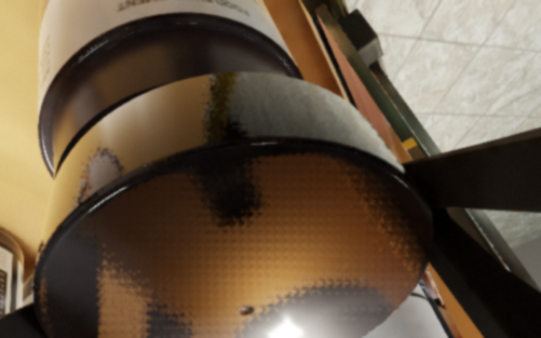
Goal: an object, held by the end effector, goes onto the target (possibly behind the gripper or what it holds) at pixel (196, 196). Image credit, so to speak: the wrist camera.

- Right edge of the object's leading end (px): (388,202)
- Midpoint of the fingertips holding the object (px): (232,250)
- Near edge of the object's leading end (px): (194,75)
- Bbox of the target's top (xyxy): [56, 78, 320, 264]
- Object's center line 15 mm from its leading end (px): (239,279)
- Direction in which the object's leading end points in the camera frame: [-0.18, -0.75, 0.63]
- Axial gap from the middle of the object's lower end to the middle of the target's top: 22.6 mm
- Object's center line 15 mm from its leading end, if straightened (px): (243,284)
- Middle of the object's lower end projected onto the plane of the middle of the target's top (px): (213,178)
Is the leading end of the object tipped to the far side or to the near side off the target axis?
Far side
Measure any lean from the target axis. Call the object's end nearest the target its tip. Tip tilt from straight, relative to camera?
10° away from the camera.
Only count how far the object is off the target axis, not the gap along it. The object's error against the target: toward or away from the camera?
Toward
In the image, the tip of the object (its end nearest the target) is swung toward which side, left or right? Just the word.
right
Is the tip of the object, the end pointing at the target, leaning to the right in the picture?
Yes
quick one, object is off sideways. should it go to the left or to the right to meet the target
to the left
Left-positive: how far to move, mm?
6.4 mm
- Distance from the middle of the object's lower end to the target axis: 9.1 mm
